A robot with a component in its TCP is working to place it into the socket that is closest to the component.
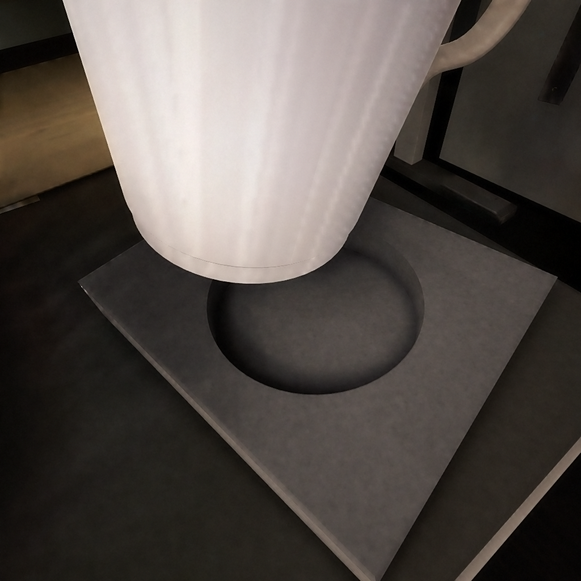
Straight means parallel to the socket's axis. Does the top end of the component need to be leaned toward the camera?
No

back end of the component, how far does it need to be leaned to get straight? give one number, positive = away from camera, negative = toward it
+3°

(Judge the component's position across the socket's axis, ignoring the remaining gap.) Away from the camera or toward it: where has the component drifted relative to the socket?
Away from it

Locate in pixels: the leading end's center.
[246, 199]

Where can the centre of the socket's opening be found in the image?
[312, 290]

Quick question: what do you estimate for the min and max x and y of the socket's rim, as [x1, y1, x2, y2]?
[207, 220, 424, 394]

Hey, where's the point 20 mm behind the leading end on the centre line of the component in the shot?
[250, 135]

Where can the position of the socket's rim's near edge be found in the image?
[331, 393]

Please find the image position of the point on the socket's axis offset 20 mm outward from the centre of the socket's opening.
[310, 243]

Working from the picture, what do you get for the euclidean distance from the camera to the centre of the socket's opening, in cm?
11.2 cm

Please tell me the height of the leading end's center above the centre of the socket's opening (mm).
22

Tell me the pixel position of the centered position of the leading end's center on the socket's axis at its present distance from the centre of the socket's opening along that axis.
[310, 236]

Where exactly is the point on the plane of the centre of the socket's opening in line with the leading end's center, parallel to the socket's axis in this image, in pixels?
[256, 254]

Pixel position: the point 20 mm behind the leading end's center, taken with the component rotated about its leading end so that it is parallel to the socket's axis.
[233, 134]
